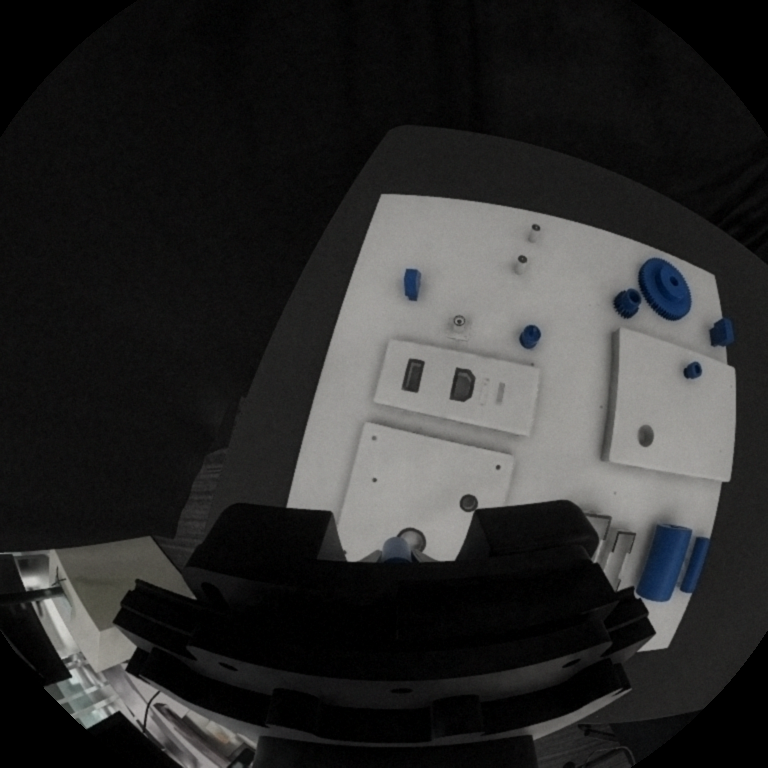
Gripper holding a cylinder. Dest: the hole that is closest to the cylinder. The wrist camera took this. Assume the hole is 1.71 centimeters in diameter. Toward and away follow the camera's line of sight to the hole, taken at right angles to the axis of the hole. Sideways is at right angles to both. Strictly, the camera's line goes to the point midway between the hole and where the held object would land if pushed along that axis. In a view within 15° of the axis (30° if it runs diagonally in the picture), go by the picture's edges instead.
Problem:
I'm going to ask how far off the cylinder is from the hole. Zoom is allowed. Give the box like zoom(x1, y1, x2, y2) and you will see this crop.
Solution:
zoom(360, 500, 460, 600)
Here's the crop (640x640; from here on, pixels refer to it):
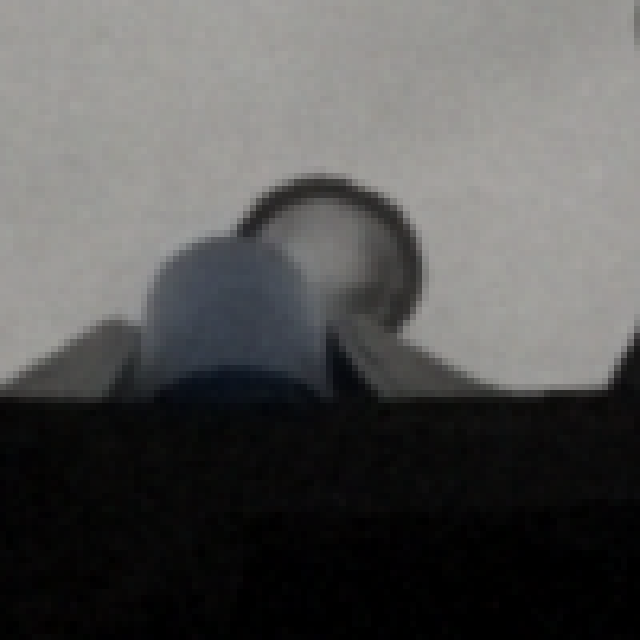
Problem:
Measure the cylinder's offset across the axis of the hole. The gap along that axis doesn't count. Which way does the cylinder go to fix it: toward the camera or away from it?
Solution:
Away from the camera, 3 mm.
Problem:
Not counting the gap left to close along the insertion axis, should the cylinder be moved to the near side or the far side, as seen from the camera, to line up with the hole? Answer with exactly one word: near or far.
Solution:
far
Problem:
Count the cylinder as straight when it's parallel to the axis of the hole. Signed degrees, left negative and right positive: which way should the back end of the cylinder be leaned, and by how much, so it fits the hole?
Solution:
-7°
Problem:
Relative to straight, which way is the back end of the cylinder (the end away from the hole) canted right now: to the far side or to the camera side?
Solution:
Camera side
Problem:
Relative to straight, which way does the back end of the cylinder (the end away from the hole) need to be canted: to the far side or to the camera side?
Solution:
Far side
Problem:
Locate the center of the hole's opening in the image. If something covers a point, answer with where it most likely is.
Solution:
[325, 271]
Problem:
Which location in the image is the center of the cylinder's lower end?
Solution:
[230, 315]
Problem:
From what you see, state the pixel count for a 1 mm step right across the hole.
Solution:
8.9
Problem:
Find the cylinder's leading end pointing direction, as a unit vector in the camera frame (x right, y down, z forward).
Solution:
[0.03, 0.29, 0.96]
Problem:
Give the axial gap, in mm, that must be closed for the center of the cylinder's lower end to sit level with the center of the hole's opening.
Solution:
36 mm
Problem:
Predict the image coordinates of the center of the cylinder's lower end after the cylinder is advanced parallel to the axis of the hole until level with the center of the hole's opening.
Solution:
[284, 223]
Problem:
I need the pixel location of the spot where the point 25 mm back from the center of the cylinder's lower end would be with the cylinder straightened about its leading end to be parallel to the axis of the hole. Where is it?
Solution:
[179, 400]
